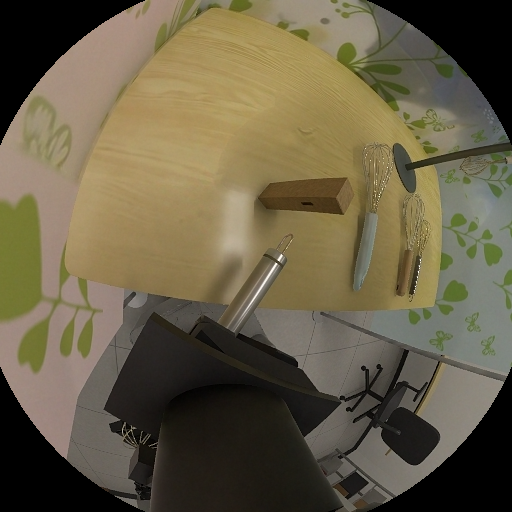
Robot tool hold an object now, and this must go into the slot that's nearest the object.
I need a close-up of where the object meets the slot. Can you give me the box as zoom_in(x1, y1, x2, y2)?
zoom_in(240, 180, 340, 280)
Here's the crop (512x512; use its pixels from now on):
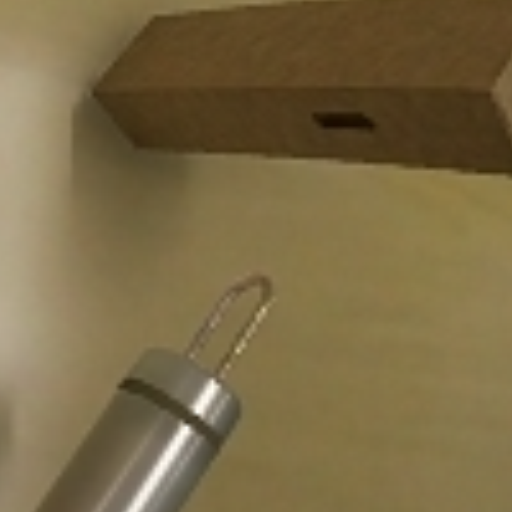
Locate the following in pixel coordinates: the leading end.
(262,275)
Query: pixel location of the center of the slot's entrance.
(343,121)
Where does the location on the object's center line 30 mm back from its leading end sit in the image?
(164,424)
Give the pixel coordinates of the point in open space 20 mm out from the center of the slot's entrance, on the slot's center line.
(285,205)
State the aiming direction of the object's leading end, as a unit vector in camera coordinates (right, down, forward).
[0.56, -0.81, 0.16]
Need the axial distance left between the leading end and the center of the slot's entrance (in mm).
29.7 mm
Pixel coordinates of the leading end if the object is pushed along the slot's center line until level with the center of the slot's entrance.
(348,149)
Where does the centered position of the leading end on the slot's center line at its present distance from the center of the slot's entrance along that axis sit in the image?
(254,250)
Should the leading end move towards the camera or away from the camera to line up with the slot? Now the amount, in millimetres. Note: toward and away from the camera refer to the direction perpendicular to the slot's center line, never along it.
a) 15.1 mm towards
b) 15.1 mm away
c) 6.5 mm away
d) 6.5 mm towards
d
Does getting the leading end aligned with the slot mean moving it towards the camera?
yes
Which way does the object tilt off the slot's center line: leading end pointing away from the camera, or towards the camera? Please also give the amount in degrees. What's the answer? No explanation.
towards, 3 degrees
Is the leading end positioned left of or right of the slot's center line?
right
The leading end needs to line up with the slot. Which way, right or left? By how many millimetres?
left, 3.4 mm
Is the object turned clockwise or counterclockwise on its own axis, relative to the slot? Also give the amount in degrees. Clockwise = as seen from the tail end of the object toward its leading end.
Unclear from this view: probably between 2 degrees counterclockwise and 34 degrees counterclockwise. A closer look or another angle would help.
